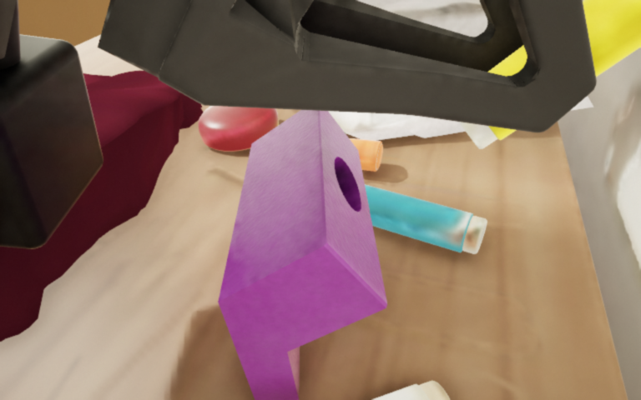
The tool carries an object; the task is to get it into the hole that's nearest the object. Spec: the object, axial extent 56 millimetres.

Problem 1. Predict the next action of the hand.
Tilt the object's rear end 6.2 degrees toward the bottom of the picture and 4.7 degrees further from the camera, pivoting on its leading end. Shift the object 3 mm toward the top of the picture and 2 mm nearer to the camera. Then guide it straight in.

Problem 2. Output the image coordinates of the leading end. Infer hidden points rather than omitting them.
(462, 128)

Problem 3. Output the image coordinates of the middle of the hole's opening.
(347, 182)

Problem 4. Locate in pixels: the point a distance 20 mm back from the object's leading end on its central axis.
(536, 75)

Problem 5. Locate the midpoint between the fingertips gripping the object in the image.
(545, 88)

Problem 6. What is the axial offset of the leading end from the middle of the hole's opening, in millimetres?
33 mm

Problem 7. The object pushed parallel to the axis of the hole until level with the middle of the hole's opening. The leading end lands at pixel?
(353, 190)
